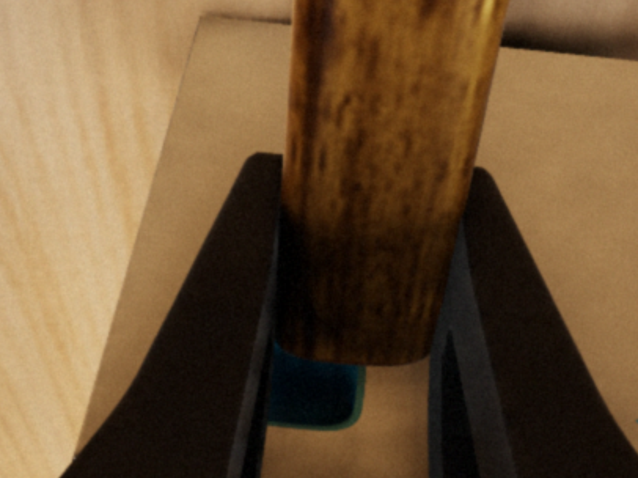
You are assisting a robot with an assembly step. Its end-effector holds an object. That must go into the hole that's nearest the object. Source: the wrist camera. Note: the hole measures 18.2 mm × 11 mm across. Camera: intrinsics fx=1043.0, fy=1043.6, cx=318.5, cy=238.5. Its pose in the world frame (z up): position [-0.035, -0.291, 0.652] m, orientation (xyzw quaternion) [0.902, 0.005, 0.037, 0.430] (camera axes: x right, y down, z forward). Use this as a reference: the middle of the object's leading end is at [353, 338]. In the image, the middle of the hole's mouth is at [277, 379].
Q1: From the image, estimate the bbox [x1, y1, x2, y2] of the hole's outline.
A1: [196, 334, 357, 426]
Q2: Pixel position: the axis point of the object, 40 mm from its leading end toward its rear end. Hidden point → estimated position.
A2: [390, 45]
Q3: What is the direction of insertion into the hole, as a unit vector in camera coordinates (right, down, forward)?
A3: [-0.04, 0.63, 0.78]
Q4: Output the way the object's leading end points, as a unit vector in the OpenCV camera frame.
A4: [-0.05, 0.63, 0.77]
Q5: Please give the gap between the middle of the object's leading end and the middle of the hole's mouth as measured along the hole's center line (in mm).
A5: 11 mm
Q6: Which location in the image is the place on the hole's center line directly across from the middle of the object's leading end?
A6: [278, 326]
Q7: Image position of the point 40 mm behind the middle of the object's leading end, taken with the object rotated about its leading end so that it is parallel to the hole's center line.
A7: [387, 47]
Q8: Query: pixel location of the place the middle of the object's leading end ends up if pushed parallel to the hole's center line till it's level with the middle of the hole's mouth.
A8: [346, 389]
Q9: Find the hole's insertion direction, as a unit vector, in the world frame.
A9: [0.00, -1.00, 0.00]
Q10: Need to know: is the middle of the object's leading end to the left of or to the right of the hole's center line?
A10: right
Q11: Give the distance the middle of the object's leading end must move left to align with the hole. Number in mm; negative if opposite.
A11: 8
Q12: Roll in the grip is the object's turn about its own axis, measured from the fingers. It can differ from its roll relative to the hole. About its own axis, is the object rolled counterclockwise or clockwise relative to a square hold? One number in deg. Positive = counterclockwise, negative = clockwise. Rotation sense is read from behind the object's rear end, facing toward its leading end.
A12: 1
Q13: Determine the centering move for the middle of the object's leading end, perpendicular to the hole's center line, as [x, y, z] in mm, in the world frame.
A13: [-7.8, 0.0, -1.8]
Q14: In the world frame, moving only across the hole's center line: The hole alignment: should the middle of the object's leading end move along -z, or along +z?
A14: -z
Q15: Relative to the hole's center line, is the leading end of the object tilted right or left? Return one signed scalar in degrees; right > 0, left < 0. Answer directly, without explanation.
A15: 0
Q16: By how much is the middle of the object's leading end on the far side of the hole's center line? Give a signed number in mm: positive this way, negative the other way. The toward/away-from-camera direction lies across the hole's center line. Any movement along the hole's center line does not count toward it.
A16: -1
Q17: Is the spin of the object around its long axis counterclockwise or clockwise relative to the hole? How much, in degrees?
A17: counterclockwise, 4°
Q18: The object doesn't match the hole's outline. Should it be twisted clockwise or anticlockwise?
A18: clockwise
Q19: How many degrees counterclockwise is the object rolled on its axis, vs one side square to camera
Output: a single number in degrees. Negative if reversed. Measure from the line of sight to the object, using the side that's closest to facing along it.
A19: 5
